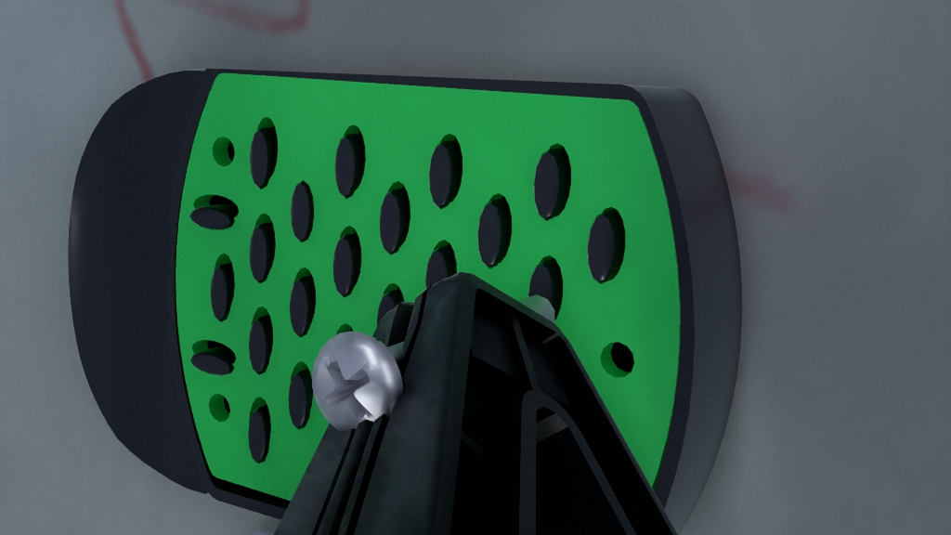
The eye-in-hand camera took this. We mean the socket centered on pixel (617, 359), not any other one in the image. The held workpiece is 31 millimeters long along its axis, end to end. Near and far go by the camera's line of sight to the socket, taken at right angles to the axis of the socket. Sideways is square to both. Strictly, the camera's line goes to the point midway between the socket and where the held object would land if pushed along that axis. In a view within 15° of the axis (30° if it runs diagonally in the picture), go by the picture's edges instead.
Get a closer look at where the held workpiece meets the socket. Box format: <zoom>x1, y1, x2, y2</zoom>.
<zoom>330, 100, 720, 490</zoom>
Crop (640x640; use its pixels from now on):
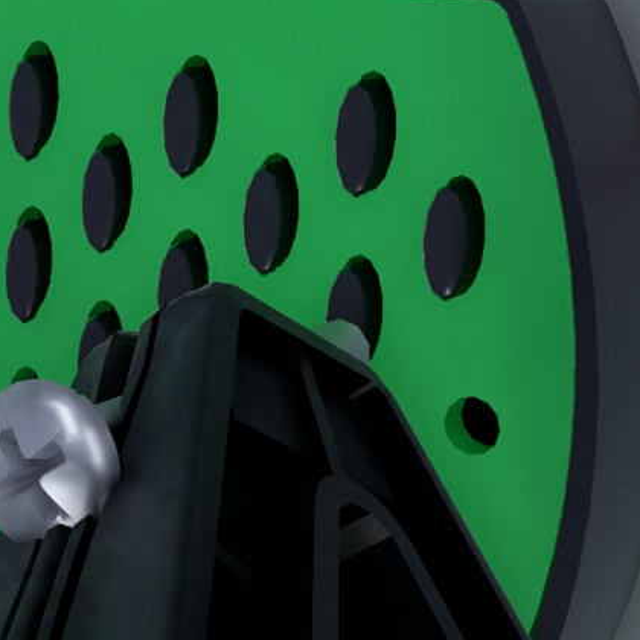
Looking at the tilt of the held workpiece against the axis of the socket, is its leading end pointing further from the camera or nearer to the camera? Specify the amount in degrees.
Further, 1°
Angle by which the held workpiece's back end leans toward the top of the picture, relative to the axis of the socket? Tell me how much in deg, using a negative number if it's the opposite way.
-1
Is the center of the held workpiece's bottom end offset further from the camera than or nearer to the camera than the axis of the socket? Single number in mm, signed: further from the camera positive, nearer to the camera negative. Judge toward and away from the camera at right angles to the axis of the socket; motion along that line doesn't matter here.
-7
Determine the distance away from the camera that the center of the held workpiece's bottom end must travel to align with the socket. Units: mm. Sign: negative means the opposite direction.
7
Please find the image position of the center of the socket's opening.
(471, 425)
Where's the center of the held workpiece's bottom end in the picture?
(340, 351)
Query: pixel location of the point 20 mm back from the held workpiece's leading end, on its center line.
(159, 422)
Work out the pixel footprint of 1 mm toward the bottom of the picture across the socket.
13.9
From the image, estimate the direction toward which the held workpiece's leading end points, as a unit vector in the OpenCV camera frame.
[0.49, -0.14, 0.86]
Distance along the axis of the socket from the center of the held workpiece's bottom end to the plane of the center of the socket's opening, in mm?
26 mm
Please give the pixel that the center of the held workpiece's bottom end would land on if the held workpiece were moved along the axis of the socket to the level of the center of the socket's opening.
(504, 293)
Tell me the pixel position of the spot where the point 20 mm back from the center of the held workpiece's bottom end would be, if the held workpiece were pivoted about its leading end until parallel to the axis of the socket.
(153, 417)
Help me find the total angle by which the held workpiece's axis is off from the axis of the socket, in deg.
1°
